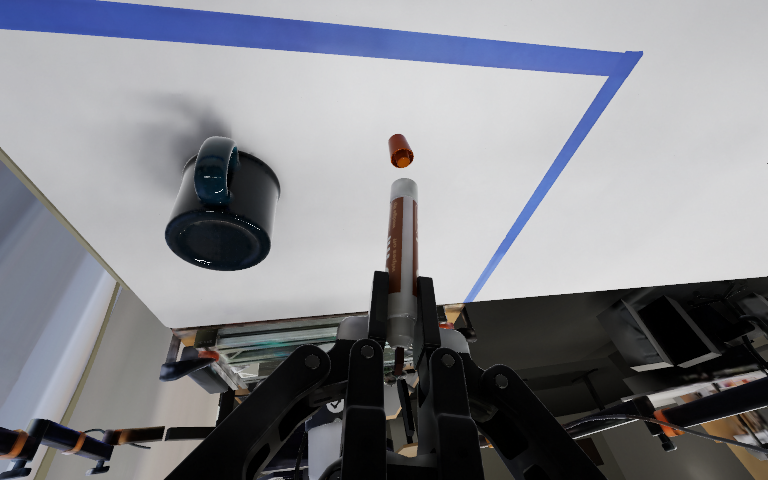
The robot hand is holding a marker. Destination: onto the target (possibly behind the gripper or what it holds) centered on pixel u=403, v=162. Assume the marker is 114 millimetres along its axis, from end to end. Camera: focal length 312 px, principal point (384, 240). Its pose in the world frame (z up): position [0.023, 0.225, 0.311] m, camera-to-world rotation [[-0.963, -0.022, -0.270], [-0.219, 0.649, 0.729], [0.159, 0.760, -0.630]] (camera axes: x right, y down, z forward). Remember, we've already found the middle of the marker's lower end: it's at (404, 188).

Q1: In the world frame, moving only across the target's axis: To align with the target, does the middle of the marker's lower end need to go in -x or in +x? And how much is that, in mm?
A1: 10.6 mm -x

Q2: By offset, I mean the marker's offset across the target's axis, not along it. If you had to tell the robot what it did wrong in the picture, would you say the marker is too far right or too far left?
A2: I'd say it's too far left.

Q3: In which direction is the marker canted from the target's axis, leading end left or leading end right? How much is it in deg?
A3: 12.1° right

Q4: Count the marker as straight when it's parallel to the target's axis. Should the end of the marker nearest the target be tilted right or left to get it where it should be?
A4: left

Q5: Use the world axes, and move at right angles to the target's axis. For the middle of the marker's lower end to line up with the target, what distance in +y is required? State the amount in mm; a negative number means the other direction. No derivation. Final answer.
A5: 9.0

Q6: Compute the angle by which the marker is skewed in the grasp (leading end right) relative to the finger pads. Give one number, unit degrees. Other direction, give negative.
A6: 0.5

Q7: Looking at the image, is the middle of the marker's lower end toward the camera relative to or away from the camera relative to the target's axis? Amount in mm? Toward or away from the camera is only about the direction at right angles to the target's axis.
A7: 13.1 mm toward

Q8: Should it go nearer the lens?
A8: No

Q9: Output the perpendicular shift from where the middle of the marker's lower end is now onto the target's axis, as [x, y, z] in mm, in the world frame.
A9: [-10.6, 9.0, 0.0]

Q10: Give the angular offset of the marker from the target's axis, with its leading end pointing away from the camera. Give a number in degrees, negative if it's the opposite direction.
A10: 3.8

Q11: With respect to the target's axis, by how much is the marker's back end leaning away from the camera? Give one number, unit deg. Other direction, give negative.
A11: -3.8

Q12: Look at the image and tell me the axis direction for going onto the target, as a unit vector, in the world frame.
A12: [0.00, 0.00, -1.00]
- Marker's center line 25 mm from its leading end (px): (403, 216)
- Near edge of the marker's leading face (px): (401, 177)
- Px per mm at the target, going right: 1.3
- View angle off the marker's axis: 40.8°
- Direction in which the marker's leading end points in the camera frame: [0.06, -0.77, 0.64]
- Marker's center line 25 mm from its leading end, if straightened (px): (412, 216)
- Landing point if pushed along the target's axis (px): (393, 151)
